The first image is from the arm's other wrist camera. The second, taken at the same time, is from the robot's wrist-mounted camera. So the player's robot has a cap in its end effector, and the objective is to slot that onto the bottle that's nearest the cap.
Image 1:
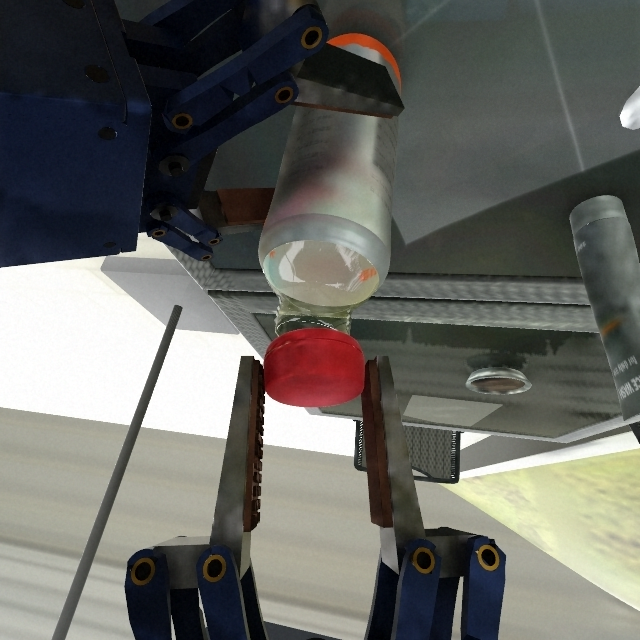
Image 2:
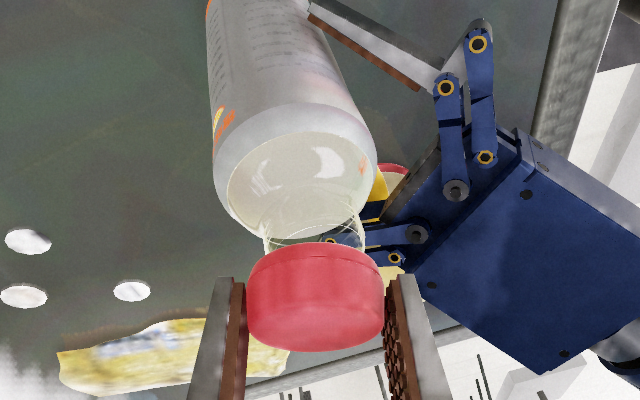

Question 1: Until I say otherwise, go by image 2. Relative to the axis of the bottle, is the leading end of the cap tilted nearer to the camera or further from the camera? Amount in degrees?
Nearer, 6°

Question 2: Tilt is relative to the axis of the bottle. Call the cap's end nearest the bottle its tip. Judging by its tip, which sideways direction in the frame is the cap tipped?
Right

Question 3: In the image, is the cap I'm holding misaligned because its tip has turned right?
Yes
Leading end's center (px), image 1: [313, 350]
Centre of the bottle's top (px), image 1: [310, 336]
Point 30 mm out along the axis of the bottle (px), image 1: [298, 410]
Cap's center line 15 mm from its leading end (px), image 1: [314, 385]
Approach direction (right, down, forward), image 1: [0.14, -0.89, 0.43]
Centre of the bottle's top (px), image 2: [318, 256]
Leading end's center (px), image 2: [314, 272]
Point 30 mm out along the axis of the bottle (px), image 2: [341, 348]
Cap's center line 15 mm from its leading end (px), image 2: [316, 321]
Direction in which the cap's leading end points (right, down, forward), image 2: [-0.03, -0.80, 0.60]
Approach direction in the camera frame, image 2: [-0.20, -0.71, 0.68]
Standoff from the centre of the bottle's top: 5.6 mm
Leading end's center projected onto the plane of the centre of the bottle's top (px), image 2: [311, 257]
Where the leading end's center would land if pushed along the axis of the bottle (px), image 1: [315, 337]

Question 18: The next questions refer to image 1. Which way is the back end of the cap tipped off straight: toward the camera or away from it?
The back end is tipped toward the camera.
